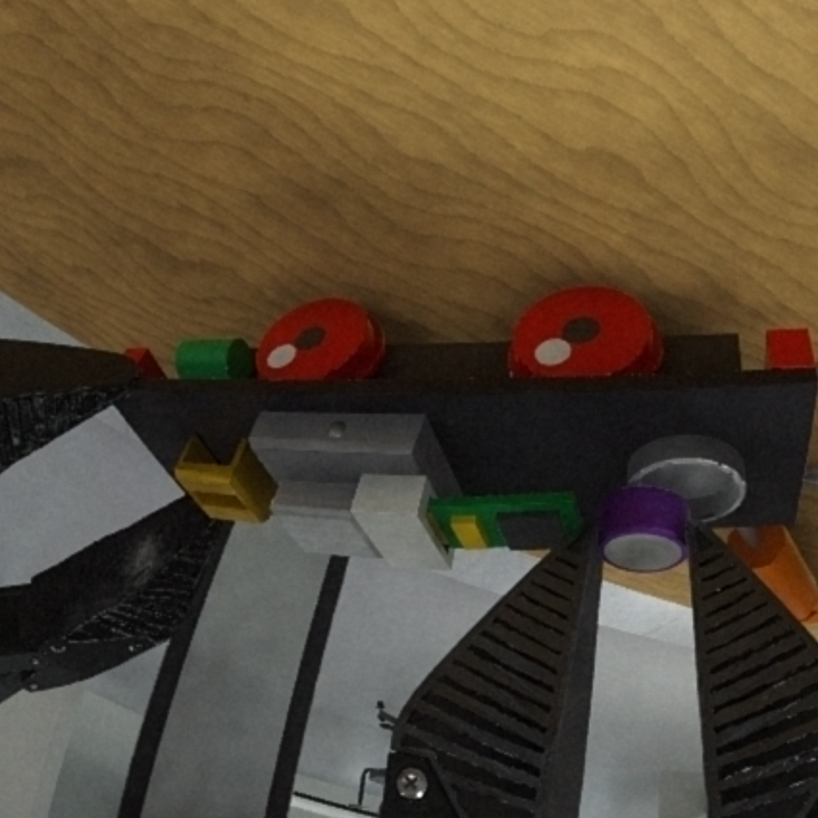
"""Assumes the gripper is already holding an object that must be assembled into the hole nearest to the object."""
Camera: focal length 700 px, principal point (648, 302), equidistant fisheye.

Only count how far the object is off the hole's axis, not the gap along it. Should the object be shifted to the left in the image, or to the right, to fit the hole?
It should be shifted to the right.

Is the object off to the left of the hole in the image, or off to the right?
It's off to the left.

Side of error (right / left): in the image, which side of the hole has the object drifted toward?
Left

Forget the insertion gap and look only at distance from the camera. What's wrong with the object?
Too far from the camera.

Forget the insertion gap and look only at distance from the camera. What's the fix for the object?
Move it toward the camera.

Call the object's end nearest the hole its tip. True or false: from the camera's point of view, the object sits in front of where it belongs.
False
